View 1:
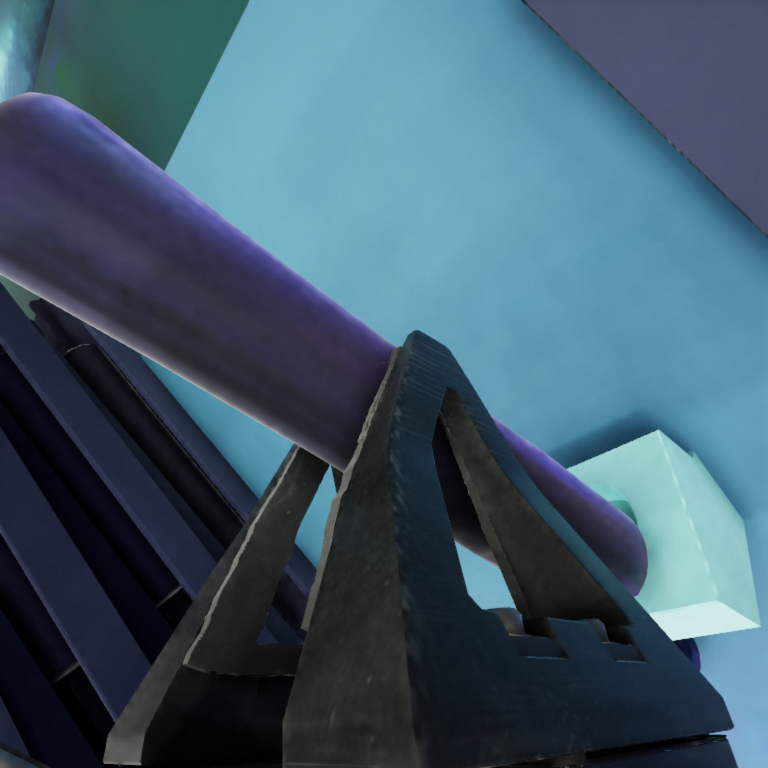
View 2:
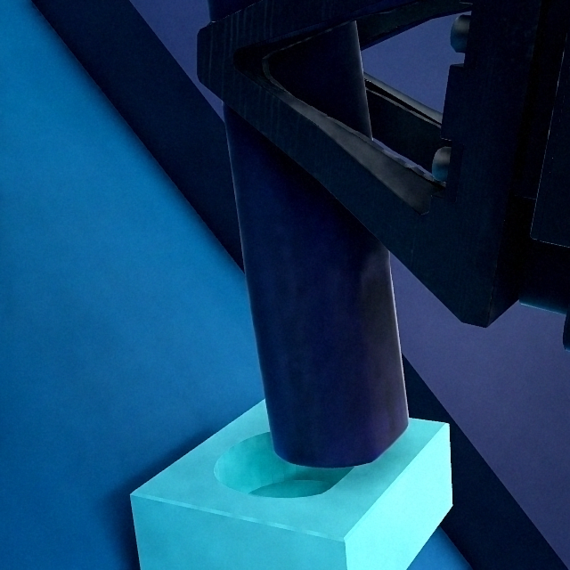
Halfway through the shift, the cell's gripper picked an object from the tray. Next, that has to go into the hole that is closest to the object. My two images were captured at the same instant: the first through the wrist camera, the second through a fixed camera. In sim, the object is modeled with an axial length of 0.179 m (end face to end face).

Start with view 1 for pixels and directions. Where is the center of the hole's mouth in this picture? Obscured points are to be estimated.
[584, 536]
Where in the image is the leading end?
[597, 561]
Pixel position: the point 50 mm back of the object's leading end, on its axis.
[490, 490]
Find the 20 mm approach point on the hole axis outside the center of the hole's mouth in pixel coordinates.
[548, 515]
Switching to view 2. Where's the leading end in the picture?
[342, 440]
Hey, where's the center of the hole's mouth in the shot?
[292, 460]
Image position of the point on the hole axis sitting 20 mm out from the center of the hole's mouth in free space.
[285, 383]
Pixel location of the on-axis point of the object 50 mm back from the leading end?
[314, 238]
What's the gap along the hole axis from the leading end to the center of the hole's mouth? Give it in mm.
5 mm
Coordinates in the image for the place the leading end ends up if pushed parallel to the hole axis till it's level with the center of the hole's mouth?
[344, 458]
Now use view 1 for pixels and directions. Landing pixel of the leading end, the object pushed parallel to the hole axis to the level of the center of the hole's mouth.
[606, 566]
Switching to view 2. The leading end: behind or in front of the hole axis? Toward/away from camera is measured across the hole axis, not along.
In front
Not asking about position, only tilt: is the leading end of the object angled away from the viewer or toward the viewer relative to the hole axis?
Toward
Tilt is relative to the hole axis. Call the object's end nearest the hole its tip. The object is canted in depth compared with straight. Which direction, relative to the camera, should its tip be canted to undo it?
Away from the camera
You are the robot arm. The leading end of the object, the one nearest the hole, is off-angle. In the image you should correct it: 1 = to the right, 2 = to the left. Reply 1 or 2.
2
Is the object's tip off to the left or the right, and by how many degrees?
The right, 3°
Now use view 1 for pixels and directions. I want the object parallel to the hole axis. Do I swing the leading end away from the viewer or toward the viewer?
Away
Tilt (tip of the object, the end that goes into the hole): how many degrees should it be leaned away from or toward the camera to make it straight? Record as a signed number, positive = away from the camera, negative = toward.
3°
